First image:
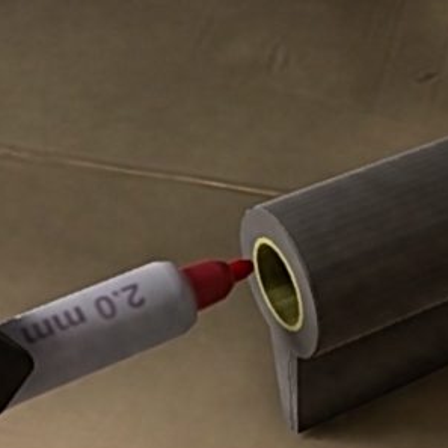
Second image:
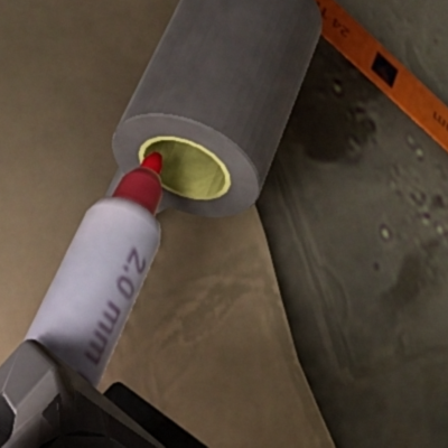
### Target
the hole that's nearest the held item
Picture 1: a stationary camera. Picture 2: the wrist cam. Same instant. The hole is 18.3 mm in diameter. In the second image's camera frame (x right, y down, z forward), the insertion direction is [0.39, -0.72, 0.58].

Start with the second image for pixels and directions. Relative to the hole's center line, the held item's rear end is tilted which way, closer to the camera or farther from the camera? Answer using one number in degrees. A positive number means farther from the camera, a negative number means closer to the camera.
1

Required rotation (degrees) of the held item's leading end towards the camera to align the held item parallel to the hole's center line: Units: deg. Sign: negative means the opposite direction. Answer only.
-1

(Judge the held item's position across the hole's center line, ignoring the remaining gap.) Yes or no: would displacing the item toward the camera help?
No

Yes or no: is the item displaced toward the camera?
Yes
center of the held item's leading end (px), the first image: [254, 264]
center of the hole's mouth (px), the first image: [277, 284]
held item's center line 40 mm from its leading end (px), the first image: [76, 336]
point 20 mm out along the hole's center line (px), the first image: [190, 319]
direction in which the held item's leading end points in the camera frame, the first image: [0.86, -0.39, 0.34]
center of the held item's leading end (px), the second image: [157, 153]
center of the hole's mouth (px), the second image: [184, 168]
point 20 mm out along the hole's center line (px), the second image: [150, 244]
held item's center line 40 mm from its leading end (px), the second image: [83, 314]
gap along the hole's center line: 1.6 mm
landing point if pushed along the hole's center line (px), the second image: [160, 148]
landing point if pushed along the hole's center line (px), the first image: [260, 261]

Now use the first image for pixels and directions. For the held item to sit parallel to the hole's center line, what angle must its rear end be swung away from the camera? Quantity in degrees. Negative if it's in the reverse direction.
-1
